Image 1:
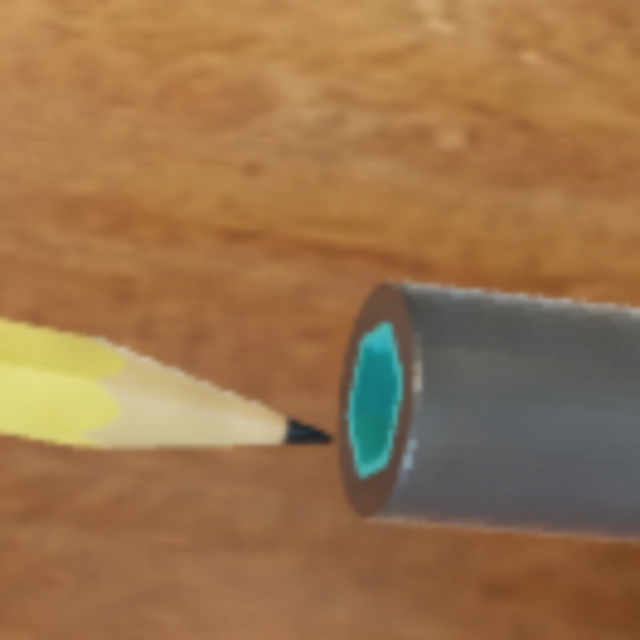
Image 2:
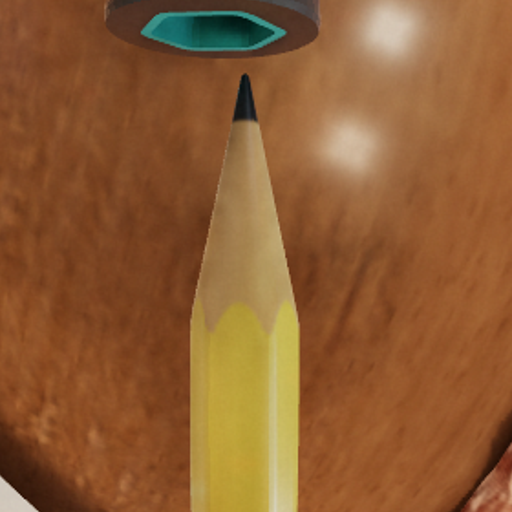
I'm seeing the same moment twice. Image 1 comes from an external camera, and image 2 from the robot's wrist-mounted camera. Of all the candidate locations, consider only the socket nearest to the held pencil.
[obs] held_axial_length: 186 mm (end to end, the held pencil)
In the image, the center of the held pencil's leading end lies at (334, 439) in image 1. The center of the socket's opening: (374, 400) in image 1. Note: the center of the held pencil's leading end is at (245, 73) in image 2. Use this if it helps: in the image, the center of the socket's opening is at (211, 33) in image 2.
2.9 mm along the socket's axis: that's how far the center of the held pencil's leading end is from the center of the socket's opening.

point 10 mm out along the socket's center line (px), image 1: (242, 387)
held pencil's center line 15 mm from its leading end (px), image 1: (144, 403)
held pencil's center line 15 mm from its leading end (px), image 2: (244, 260)
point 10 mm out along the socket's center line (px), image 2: (207, 159)
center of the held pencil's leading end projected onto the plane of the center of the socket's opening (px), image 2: (245, 39)
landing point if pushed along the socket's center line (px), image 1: (371, 443)
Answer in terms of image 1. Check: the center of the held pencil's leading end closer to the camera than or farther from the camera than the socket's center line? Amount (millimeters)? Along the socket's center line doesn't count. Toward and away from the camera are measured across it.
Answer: 0 mm
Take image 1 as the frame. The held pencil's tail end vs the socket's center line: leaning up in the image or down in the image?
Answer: up
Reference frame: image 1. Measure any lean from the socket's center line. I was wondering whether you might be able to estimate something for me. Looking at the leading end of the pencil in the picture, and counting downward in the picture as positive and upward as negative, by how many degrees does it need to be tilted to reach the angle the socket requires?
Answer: -5°
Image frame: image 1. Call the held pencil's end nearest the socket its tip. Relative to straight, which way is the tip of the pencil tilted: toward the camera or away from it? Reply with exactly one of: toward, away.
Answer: away
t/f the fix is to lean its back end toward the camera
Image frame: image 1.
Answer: false
